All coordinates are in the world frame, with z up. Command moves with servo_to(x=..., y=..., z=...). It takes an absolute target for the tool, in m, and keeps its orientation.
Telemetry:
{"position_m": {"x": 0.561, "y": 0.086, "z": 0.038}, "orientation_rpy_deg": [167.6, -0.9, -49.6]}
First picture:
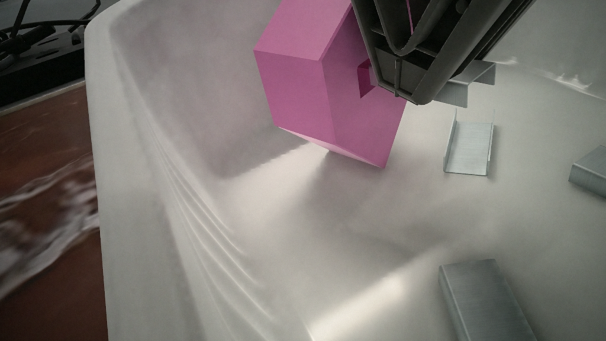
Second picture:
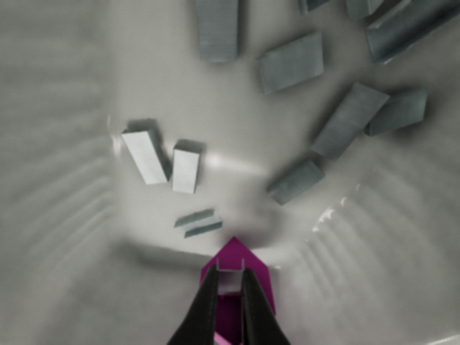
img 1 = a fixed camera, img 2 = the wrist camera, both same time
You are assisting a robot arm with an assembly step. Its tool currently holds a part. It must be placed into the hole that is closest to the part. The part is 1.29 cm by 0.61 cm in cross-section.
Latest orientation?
[167.6, -0.9, -49.6]
